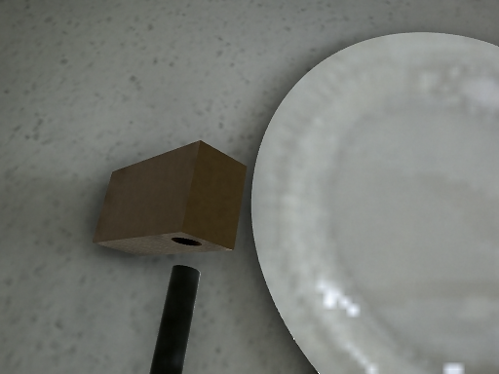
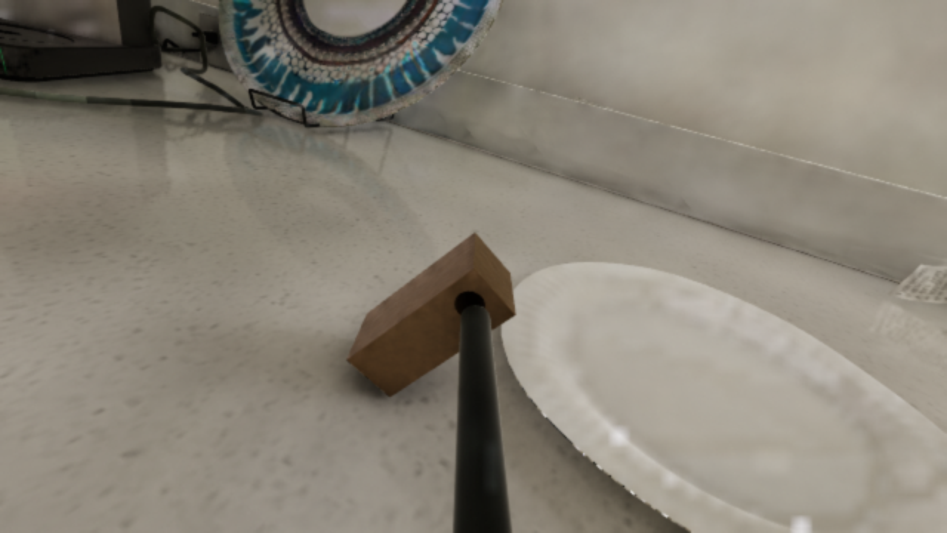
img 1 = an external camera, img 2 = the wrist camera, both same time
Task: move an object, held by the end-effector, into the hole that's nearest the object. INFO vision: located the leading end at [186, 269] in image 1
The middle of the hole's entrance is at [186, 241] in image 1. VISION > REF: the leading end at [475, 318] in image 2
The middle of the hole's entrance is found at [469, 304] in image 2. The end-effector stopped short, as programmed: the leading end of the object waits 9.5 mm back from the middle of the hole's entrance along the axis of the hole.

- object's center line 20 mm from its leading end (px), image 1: [173, 329]
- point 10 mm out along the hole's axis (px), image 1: [180, 269]
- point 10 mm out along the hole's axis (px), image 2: [469, 320]
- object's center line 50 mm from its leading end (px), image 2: [476, 420]
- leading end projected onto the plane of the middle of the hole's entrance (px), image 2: [475, 303]
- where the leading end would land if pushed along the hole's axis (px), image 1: [191, 242]
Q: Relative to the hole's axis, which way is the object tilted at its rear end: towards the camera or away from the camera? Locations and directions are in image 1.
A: towards
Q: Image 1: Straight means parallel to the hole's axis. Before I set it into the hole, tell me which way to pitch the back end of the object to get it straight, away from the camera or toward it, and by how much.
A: Away from the camera by 7°
